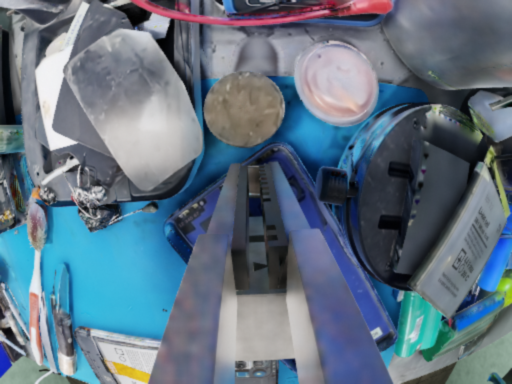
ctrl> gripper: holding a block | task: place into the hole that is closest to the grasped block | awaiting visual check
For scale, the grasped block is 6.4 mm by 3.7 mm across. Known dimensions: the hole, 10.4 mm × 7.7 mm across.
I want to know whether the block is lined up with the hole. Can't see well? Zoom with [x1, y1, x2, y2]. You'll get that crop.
[210, 150, 340, 280]
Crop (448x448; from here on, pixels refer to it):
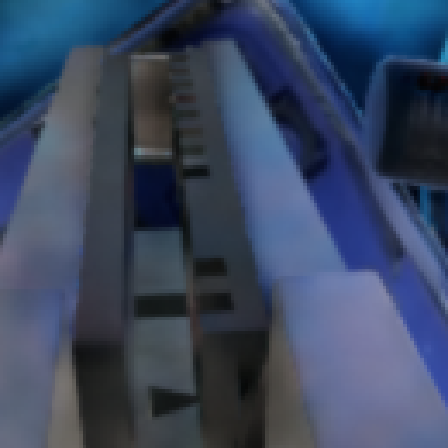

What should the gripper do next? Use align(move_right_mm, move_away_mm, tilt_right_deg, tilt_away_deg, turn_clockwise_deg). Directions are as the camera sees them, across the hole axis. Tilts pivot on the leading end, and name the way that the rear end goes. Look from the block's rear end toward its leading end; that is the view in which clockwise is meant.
align(0.2, -0.8, 0, -1, -7)

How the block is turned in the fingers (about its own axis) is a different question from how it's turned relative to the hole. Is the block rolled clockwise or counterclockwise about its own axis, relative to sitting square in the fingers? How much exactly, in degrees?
Unclear from this view: probably between 25.0 deg clockwise and 5.0 deg counterclockwise. I'd look again from closer, or from another side.

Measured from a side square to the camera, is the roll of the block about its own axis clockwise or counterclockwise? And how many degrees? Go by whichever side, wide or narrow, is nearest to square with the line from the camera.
Can't tell exactly from this view: somewhere between 28.0 deg clockwise and 2.0 deg counterclockwise. A closer look or another angle would help.
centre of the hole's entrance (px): [164, 305]
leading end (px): [158, 163]
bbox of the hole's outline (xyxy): [120, 292, 210, 319]
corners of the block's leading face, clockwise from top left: [133, 160], [186, 160], [184, 166], [128, 167]
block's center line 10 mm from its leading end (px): [154, 77]
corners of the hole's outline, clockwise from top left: [122, 295], [206, 292], [210, 315], [120, 319]
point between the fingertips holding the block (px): [155, 97]
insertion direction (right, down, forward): [0.04, 0.98, 0.19]
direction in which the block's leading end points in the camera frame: [0.04, 0.98, 0.18]

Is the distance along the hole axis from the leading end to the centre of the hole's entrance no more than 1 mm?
no
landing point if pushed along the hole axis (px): [163, 303]
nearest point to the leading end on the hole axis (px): [159, 165]
